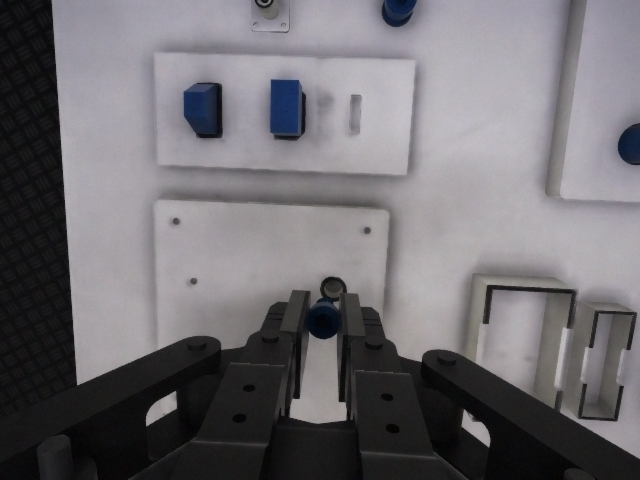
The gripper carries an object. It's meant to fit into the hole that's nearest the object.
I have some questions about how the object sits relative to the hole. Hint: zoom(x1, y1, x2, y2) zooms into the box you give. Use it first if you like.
zoom(270, 240, 370, 340)
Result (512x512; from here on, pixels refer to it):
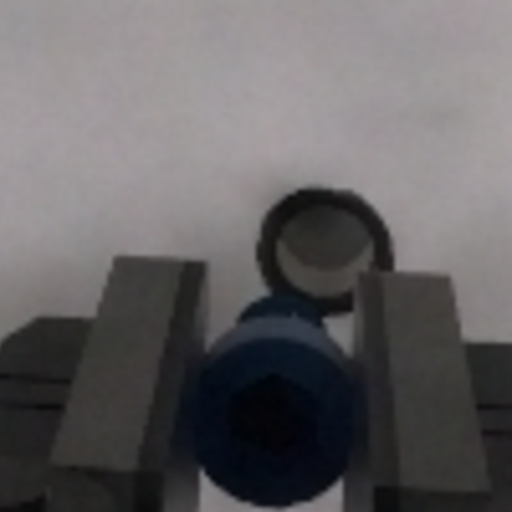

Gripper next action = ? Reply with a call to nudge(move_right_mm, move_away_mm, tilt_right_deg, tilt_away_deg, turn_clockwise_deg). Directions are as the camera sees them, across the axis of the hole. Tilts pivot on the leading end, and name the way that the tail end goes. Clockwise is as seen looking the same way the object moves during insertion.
nudge(3.3, -1.6, -1, 7, 0)
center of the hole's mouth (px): (324, 252)
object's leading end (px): (280, 338)
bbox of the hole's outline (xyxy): [276, 206, 372, 298]
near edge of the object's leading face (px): (284, 291)
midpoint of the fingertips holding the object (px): (273, 429)
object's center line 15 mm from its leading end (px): (277, 381)
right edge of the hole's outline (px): (372, 256)
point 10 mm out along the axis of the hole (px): (322, 285)
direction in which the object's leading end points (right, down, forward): [0.03, -0.06, 1.00]
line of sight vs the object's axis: 12°
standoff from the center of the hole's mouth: 20.7 mm
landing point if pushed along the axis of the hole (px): (288, 265)
